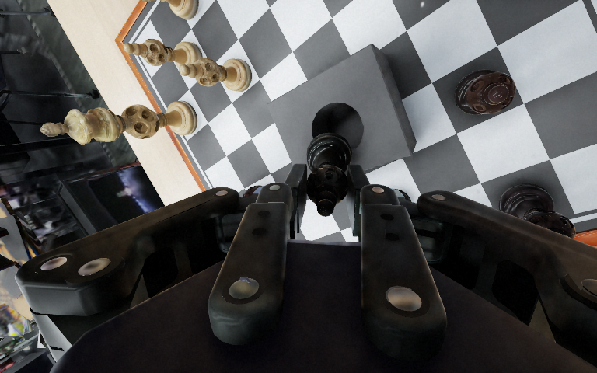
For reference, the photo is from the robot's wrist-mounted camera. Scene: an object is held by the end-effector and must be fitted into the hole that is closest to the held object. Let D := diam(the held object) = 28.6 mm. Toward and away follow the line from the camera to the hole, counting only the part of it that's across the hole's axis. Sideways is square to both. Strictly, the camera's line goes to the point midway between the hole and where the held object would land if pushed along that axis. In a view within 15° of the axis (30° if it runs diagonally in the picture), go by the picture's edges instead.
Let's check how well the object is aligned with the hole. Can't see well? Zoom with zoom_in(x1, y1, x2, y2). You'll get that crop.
zoom_in(200, 90, 380, 270)
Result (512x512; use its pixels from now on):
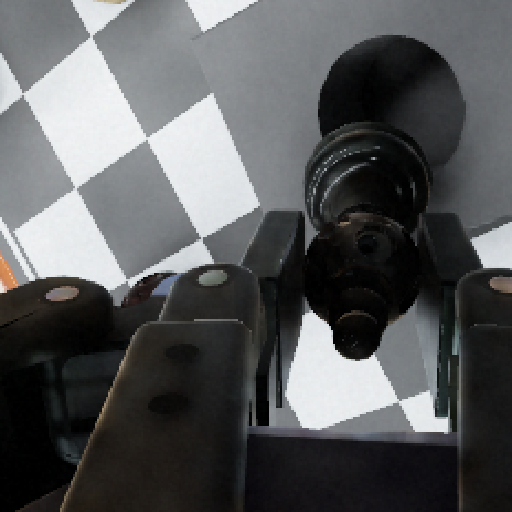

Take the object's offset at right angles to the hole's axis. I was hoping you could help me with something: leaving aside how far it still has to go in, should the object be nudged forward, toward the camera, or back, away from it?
forward

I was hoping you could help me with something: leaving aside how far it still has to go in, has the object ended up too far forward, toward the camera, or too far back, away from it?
back

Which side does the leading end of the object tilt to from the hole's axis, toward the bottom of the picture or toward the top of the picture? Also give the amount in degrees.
Up, 17°

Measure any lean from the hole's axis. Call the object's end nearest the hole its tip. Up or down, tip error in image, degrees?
Up 17°

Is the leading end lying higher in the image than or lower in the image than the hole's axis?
Lower

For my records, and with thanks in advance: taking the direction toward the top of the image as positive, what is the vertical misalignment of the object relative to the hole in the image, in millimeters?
-11.4 mm

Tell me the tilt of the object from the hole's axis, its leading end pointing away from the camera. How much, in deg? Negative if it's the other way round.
13

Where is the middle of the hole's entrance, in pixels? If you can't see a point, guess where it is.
(388, 115)

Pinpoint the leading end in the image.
(366, 182)

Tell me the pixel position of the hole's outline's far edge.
(325, 148)

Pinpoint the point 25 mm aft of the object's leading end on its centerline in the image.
(365, 228)

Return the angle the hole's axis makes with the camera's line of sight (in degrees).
19°

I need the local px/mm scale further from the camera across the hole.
4.3

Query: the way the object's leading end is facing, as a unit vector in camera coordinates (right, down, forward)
[0.11, -0.47, 0.88]

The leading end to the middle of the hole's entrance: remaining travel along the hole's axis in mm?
7.3 mm

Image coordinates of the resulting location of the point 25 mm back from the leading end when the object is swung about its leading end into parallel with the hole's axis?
(325, 207)

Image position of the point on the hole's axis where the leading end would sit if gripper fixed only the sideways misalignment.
(378, 119)

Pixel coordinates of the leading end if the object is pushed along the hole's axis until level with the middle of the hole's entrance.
(377, 176)

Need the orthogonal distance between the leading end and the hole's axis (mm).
14.3 mm
